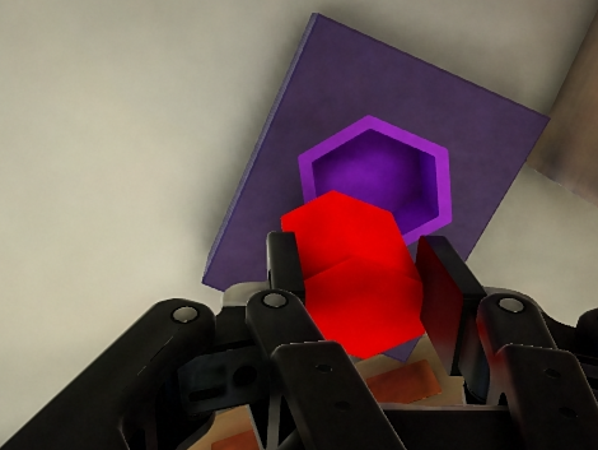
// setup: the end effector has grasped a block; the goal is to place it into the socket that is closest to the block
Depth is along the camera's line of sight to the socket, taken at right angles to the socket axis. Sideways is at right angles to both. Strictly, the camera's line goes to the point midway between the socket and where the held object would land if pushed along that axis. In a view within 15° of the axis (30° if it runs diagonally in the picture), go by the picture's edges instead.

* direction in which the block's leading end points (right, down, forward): [-0.01, -0.50, 0.87]
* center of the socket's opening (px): (376, 189)
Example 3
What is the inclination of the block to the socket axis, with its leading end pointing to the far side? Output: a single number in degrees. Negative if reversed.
-10
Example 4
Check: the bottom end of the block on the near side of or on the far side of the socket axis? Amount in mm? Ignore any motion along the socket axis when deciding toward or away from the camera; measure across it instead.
far side, 6.4 mm
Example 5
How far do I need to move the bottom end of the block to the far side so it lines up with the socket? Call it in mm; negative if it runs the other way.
-6.4
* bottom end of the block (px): (338, 237)
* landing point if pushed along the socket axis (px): (335, 226)
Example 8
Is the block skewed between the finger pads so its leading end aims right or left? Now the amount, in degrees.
left, 1°
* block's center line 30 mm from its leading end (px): (353, 290)
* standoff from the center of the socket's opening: 10.4 mm
